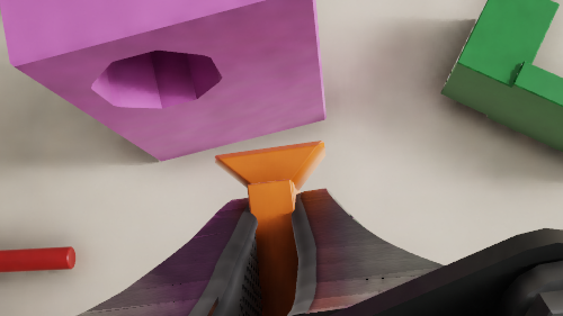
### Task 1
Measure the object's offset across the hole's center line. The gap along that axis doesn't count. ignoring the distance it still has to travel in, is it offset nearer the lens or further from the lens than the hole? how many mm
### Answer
nearer the lens, 8.4 mm
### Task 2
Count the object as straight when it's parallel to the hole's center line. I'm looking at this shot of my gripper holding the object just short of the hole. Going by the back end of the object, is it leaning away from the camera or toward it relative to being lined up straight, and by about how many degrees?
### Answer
Away from the camera, 5°
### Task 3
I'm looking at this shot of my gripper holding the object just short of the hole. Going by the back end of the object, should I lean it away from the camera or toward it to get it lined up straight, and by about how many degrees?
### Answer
Toward the camera, 5°
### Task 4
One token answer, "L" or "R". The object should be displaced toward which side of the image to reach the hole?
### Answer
L
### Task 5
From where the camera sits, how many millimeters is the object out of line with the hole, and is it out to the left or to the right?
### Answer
17.3 mm, to the right
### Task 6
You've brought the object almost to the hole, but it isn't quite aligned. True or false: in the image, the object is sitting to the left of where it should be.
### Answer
False
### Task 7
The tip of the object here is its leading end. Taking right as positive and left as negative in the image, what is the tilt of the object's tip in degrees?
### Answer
6°
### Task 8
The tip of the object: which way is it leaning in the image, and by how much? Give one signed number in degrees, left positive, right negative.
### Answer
-6°
